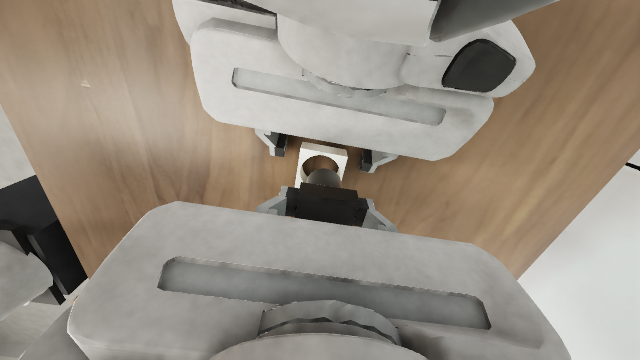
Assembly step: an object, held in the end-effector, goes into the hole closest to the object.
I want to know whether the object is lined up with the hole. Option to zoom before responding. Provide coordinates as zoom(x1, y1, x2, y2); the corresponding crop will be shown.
zoom(250, 120, 370, 240)
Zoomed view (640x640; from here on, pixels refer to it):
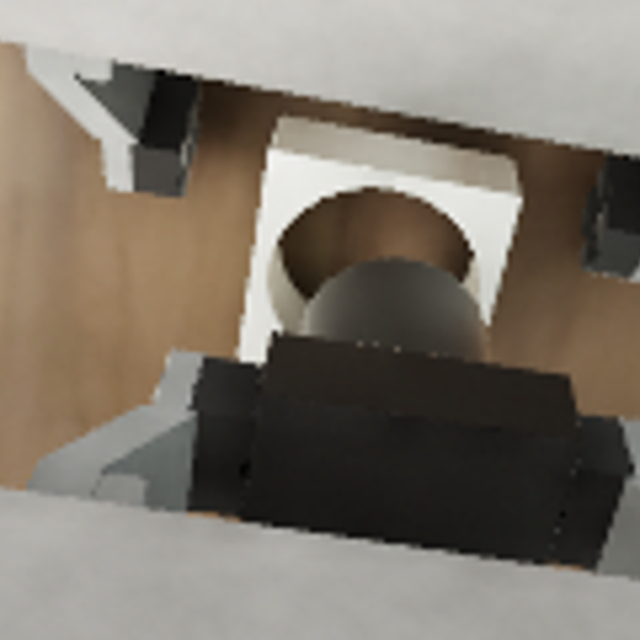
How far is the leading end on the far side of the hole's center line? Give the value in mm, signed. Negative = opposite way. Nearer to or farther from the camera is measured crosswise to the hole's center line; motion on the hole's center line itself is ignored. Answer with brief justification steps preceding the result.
Leading end at [394, 338], hole at [373, 285]
Gap along the axis ≈ 3.3 mm
Pushed straight in, it lands at [394, 329]
Its miss has a component of 42.9 px to the far side
Scale that way ≈ 4.5 px/mm
Offset = 42.9 / 4.5 = 9.5 mm
=> 9.5
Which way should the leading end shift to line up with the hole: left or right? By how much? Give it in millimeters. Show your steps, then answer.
Leading end at [394, 338], hole at [373, 285]
Gap along the axis ≈ 3.3 mm
Pushed straight in, it lands at [394, 329]
Its miss has a component of 23.3 px right
Scale that way ≈ 5.12 px/mm
Offset = 23.3 / 5.12 = 4.6 mm
=> Left, 4.6 mm
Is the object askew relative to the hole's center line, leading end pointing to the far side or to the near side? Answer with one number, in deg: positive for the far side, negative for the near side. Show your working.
If it were straight, the object would be seen about 30° from end-on
It's seen about 31° from end-on
Its back end leans 31 - 30 = 1° to the far side, so its leading end points to the near side
=> -1
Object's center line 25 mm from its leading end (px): [392, 411]
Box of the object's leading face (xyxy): [302, 256, 486, 414]
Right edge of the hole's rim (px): [479, 290]
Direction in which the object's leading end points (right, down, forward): [0.03, -0.50, 0.86]
